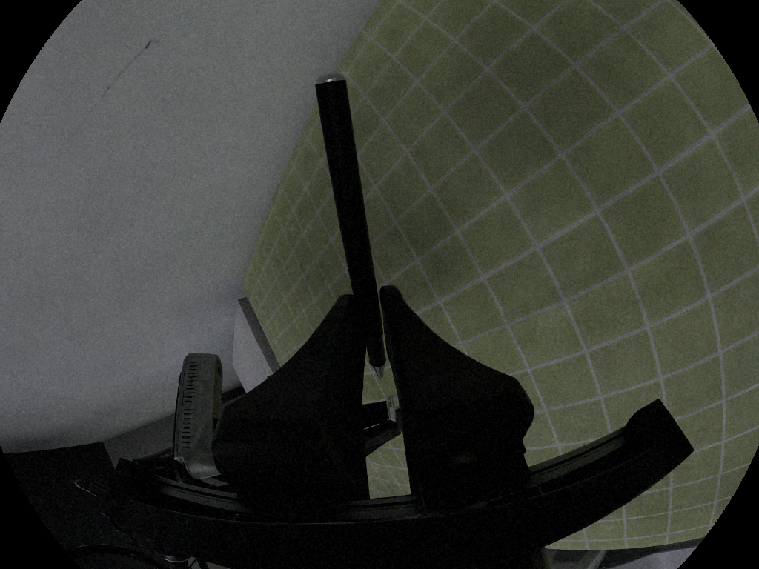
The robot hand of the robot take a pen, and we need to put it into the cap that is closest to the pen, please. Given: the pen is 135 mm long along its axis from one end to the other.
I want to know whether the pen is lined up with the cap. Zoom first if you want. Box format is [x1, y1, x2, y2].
[310, 320, 430, 440]
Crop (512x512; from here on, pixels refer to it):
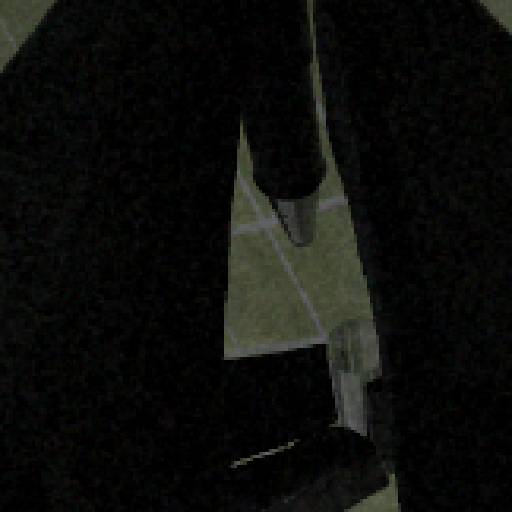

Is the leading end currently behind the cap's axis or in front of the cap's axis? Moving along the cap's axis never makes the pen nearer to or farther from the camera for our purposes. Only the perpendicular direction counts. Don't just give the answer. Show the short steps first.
Leading end at (302, 237), cap at (358, 345)
Gap along the axis ≈ 37.6 mm
Pushed straight in, it lands at (323, 361)
Its miss has a component of 11.1 px toward the viewer
Scale that way ≈ 5.86 px/mm
Offset = 11.1 / 5.86 = 1.9 mm
Answer: In front

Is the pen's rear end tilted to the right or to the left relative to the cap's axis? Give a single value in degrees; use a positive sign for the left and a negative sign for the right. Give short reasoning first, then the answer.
Leading end at (302, 237)
30 mm back along its center line: (275, 95)
If it were straight, that would be at (277, 93)
The difference has a component of 2.2 px to the left
At about 9.48 px/mm, that's 2.2 / 9.48 = 0.2 mm
Its rear end leans asin(0.2 / 30) = 0° that way
Answer: 0

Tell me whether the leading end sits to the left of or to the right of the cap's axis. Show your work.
Leading end at (302, 237), cap at (358, 345)
Gap along the axis ≈ 37.6 mm
Pushed straight in, it lands at (323, 361)
Its miss has a component of 36.3 px to the left
Scale that way ≈ 6.67 px/mm
Offset = 36.3 / 6.67 = 5.4 mm
Answer: Left
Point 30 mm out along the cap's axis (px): (347, 248)
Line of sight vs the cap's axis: 26°
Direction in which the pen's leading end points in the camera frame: [0.10, 0.75, 0.66]
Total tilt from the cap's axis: 1°
